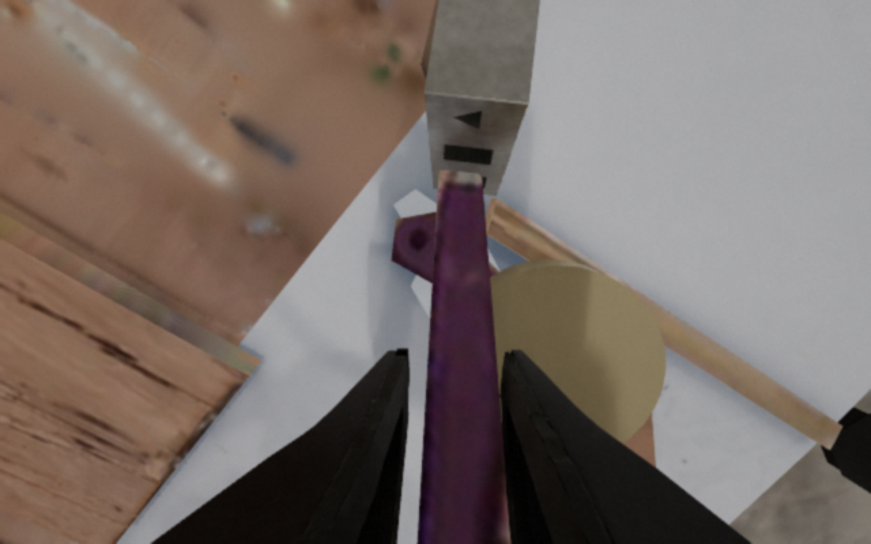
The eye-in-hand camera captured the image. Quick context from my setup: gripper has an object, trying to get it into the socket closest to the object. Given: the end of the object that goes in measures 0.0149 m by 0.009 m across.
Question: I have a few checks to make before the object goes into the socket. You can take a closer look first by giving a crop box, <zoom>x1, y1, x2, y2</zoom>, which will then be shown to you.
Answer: <zoom>290, 120, 580, 410</zoom>
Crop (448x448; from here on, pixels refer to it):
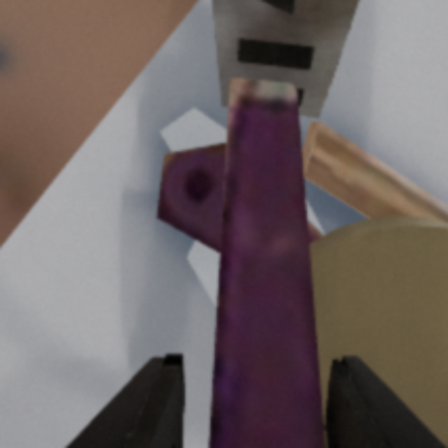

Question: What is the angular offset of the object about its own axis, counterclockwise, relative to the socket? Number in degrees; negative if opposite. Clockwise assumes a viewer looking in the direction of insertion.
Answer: -3

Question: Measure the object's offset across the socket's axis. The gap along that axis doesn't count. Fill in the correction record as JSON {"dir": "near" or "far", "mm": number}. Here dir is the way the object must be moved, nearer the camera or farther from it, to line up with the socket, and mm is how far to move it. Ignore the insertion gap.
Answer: {"dir": "near", "mm": 5.3}

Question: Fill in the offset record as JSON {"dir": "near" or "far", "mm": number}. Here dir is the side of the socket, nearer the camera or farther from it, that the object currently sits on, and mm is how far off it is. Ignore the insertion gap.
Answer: {"dir": "far", "mm": 5.3}

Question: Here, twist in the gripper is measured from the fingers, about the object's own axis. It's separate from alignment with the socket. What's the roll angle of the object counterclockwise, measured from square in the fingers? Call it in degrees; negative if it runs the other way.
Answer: -5

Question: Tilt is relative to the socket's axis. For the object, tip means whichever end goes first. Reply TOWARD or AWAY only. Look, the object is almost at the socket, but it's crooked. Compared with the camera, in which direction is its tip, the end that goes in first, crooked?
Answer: AWAY

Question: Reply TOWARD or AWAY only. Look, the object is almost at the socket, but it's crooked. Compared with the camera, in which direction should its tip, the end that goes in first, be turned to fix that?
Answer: TOWARD

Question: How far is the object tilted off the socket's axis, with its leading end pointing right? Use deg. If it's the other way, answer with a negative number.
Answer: -7

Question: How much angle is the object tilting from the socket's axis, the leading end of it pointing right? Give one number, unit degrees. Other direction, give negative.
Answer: -7

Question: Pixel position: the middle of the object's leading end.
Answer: [261, 92]

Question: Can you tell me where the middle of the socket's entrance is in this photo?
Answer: [274, 54]

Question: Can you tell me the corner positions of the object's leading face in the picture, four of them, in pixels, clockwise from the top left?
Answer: [230, 77], [296, 80], [290, 106], [228, 103]

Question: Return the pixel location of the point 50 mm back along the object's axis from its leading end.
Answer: [262, 319]

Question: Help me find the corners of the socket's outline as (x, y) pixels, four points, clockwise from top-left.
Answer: [236, 37], [315, 47], [309, 70], [237, 61]

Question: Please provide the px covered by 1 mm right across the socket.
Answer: 4.8

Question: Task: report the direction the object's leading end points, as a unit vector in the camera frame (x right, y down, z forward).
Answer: [0.02, -0.92, 0.39]

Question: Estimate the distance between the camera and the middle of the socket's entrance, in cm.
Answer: 12.5 cm

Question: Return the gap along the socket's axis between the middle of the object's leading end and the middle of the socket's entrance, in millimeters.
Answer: 6.3 mm

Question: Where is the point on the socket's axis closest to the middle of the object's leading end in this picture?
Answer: [270, 82]

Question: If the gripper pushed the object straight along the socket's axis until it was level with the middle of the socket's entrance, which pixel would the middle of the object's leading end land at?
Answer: [265, 65]

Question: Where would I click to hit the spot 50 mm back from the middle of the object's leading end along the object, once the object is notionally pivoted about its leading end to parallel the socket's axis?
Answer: [229, 325]
